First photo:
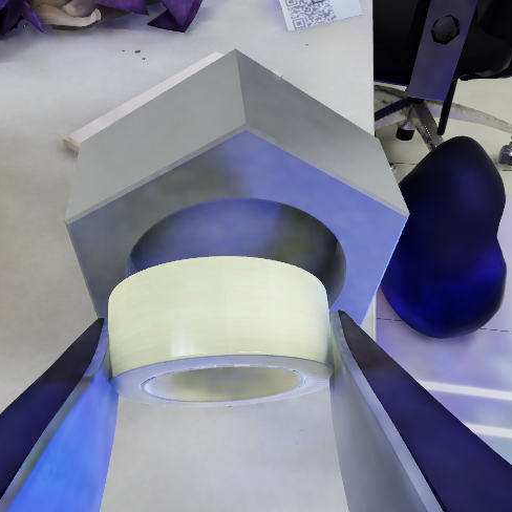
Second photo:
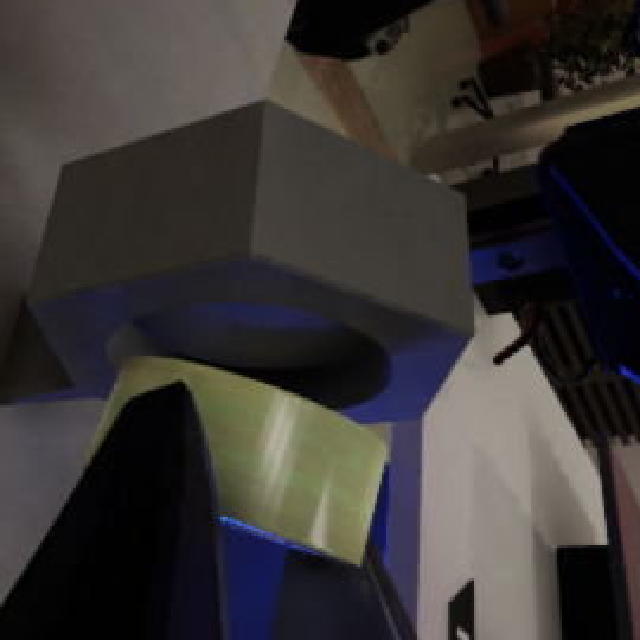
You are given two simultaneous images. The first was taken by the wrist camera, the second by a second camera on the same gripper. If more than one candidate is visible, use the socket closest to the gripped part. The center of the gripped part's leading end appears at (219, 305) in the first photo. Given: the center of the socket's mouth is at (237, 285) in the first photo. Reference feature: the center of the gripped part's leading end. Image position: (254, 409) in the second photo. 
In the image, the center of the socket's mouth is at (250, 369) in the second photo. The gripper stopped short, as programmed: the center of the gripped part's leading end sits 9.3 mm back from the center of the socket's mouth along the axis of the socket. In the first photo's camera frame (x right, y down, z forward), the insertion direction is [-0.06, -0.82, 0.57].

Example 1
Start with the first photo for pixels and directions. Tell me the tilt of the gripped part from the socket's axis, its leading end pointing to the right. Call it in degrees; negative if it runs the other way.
1

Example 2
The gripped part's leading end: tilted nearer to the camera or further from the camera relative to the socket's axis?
nearer

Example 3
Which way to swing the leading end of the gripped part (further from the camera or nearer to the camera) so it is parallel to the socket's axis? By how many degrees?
16° further

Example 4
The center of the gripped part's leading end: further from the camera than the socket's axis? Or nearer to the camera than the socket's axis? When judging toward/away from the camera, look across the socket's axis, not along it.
nearer
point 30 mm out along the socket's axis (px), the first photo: (248, 401)
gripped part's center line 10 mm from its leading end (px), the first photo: (221, 350)
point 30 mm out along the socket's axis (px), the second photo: (233, 550)
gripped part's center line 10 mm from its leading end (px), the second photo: (233, 469)
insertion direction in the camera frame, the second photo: [0.06, -0.86, 0.50]
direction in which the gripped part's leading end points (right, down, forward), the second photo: [0.30, -0.88, 0.36]
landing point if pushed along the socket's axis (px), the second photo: (258, 356)
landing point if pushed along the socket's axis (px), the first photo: (217, 273)

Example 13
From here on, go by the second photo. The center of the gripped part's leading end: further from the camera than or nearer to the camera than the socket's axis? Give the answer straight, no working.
nearer

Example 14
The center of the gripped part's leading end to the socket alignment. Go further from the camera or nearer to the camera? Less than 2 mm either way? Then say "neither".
further

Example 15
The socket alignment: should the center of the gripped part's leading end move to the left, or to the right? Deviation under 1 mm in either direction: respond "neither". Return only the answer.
left

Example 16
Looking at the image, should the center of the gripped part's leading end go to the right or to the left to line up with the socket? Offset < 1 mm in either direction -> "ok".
left
